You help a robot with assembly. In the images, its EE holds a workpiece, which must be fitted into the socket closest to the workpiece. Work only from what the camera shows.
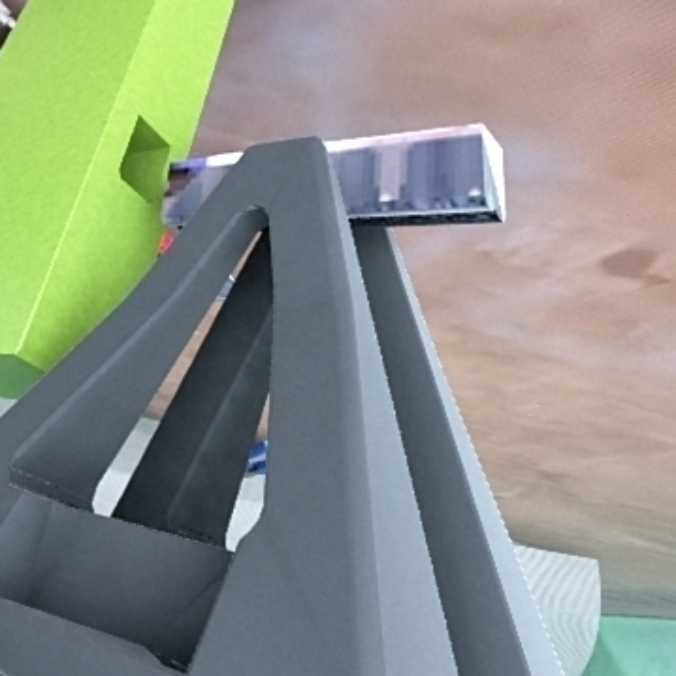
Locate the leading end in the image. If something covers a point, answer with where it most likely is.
(180, 199)
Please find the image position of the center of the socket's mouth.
(145, 159)
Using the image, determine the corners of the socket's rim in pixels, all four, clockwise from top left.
(138, 114), (171, 146), (152, 206), (116, 174)
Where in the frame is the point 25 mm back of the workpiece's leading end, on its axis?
(295, 187)
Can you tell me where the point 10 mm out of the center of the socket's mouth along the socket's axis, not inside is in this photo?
(185, 152)
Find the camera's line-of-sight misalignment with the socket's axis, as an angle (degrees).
50.3
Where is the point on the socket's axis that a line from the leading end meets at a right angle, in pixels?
(175, 154)
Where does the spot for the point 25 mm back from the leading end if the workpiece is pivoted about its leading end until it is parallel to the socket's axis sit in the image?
(296, 184)
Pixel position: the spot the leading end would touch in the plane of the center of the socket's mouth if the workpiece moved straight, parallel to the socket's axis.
(149, 203)
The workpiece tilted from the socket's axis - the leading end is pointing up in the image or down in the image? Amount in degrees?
0.9° up
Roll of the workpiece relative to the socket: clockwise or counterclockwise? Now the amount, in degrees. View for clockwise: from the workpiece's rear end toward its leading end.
11.7° counterclockwise
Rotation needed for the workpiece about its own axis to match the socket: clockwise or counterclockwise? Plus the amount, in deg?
11.7° clockwise
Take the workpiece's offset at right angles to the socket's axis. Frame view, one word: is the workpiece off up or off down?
down
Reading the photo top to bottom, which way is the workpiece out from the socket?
Toward the bottom
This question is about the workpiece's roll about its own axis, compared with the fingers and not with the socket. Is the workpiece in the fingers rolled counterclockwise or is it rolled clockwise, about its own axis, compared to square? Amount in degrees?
10.2° counterclockwise
